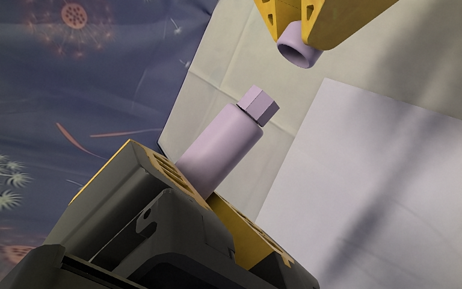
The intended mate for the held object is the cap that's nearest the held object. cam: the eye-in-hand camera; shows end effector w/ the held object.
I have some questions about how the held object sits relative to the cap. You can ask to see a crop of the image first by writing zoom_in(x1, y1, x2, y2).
zoom_in(160, 20, 380, 240)
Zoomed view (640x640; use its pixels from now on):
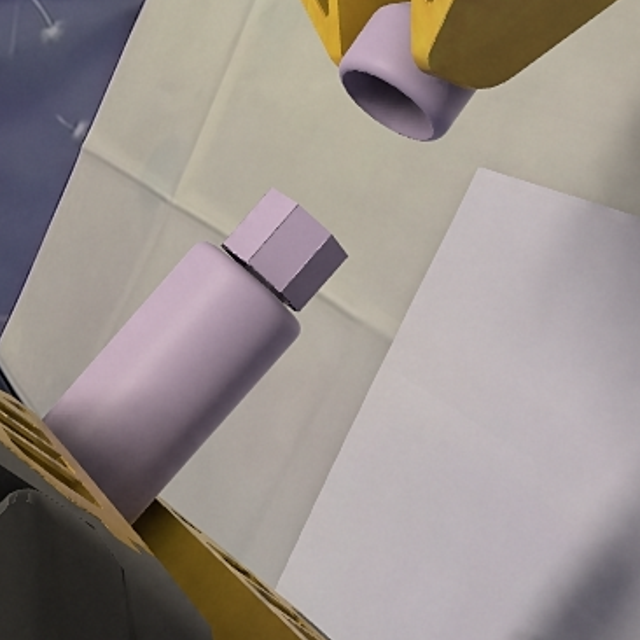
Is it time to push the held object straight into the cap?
No. Tilt the held object's back end 6° right, pivoting on its leading end. Shift the held object 12 mm to the far side. Then push it straight in.
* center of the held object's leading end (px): (307, 223)
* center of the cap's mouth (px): (387, 105)
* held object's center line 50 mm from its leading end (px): (96, 463)
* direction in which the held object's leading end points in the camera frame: [0.66, -0.75, -0.04]
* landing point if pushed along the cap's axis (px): (405, 84)
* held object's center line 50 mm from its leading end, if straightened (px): (122, 485)
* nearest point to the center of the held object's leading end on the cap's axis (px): (297, 232)
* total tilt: 6°
